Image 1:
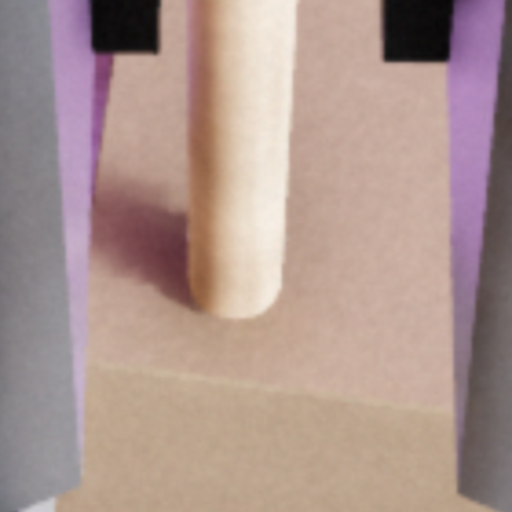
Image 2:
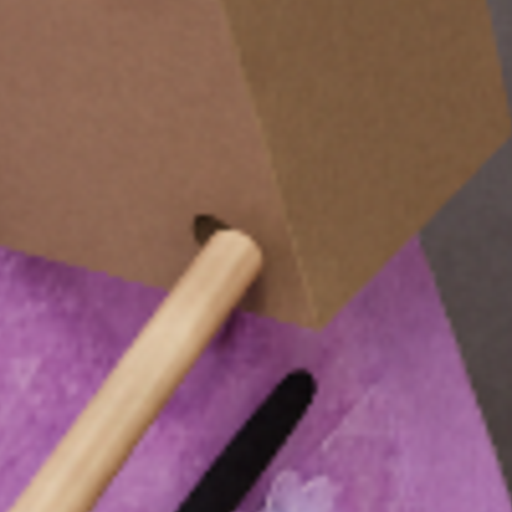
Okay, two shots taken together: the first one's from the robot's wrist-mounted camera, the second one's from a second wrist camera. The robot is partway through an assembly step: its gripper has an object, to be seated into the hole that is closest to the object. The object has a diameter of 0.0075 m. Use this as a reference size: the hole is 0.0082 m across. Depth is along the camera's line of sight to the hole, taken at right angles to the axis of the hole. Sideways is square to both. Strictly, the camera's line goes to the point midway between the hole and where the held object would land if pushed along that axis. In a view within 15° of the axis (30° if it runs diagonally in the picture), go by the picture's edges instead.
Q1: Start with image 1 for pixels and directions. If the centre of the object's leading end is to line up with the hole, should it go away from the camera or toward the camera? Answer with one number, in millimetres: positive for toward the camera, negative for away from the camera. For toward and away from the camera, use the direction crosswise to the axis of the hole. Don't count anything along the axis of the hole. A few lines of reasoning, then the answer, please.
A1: Image 1: leading end at (234, 279), hole at (236, 233)
Image 2: leading end at (239, 250), hole at (216, 239)
Let g be the gap along the axis, d the offset away from image 1's camera, and s the offset to the right in image 1
s ≈ 0.4 mm
In image 1 it looks -3.6 mm out along the axis: 0.54 g + 0.84 d = -3.6
In image 2 it looks -1.3 mm out along the axis: 0.83 g + 0.42 d - 0.37 s = -1.3
Solving: g = 1.2 mm, d = -5.0 mm
Answer: -5.0

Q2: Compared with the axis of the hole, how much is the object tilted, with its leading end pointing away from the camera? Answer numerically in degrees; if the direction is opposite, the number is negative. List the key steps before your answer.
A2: Leading end at (234, 279)
30 mm back along its center line: (238, 123)
If it were straight, that would be at (268, 68)
The difference has a component of 56.1 px toward the camera
At about 11.21 px/mm, that's 56.1 / 11.21 = 5.0 mm
Its rear end leans asin(5.0 / 30) = 10° that way, so its leading end points away from the camera
Answer: +10

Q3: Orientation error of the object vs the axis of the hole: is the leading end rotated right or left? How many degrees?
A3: 3 deg right
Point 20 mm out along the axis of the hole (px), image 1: (258, 96)
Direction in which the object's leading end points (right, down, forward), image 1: [-0.06, 0.28, 0.96]
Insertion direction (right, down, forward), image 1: [-0.14, 0.43, 0.89]
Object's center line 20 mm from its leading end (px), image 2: (165, 351)
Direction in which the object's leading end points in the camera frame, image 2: [0.50, -0.69, 0.52]
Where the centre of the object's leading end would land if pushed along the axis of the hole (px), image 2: (244, 244)
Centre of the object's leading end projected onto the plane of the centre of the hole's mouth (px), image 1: (233, 286)
